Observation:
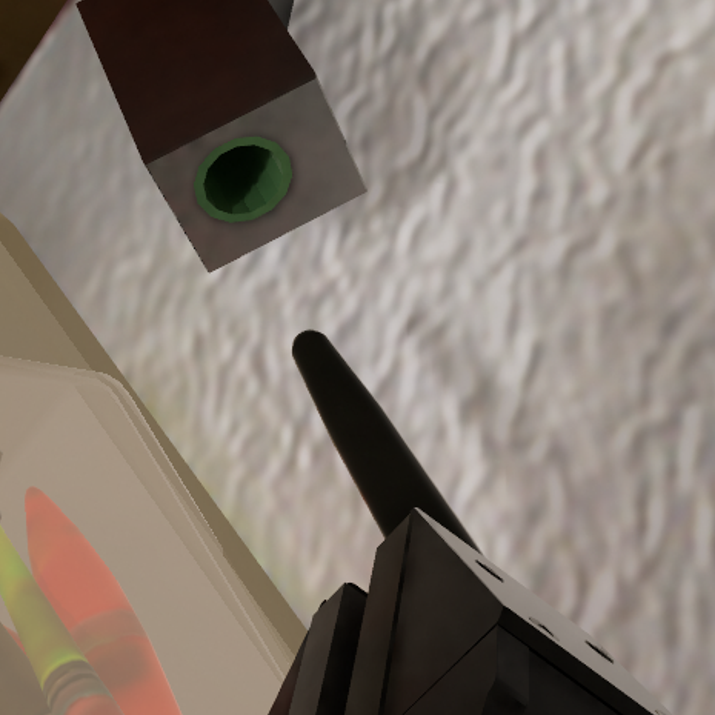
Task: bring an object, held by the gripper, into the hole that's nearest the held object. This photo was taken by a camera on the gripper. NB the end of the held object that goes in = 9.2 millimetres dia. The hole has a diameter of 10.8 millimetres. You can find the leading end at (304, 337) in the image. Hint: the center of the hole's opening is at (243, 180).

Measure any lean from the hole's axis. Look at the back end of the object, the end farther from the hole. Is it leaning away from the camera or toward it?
Away
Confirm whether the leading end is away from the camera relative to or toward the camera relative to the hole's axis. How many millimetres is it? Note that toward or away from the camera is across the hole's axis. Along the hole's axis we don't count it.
20 mm away
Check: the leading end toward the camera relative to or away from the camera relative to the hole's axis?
Away
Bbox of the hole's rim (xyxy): [204, 145, 282, 213]
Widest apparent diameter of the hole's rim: 83 px
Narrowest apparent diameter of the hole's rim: 65 px
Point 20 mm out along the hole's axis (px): (289, 269)
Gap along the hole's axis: 11 mm
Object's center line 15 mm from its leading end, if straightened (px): (340, 411)
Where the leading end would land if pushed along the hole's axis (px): (279, 288)
